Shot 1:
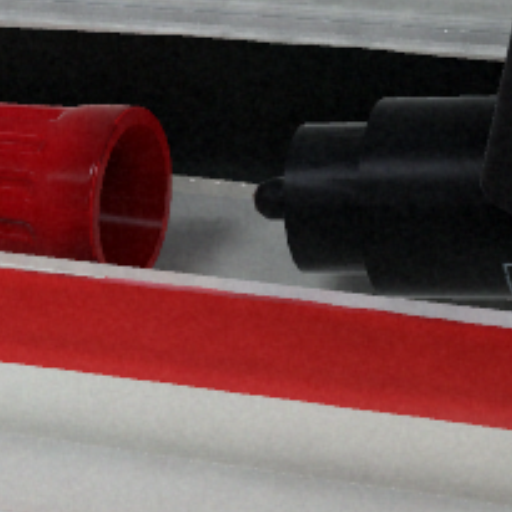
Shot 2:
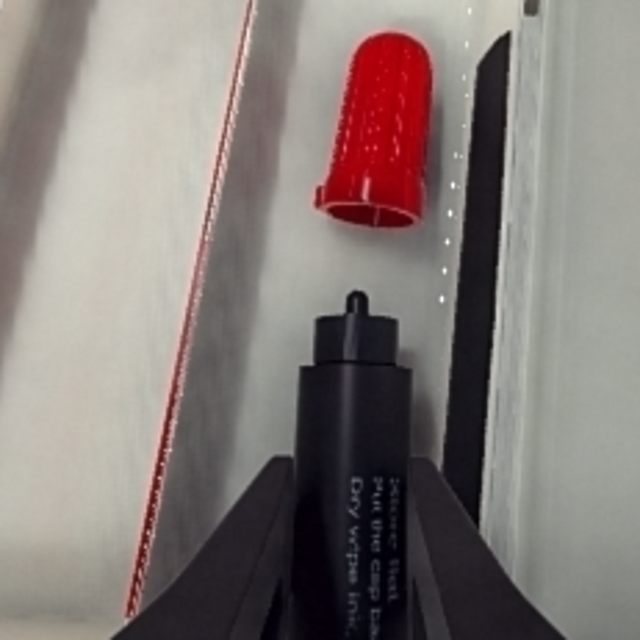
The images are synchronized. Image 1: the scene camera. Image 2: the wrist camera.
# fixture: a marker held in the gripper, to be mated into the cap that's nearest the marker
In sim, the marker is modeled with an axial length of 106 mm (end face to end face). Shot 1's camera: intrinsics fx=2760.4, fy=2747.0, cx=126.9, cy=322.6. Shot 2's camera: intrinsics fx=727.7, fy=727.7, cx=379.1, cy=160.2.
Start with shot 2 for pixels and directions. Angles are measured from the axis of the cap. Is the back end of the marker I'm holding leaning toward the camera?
Yes.
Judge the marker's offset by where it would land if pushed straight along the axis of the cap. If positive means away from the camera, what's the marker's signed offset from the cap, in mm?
-2.3 mm
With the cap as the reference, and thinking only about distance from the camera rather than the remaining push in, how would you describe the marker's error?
Closer to the camera than the target
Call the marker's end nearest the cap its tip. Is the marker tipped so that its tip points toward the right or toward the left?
Its tip points toward the left.
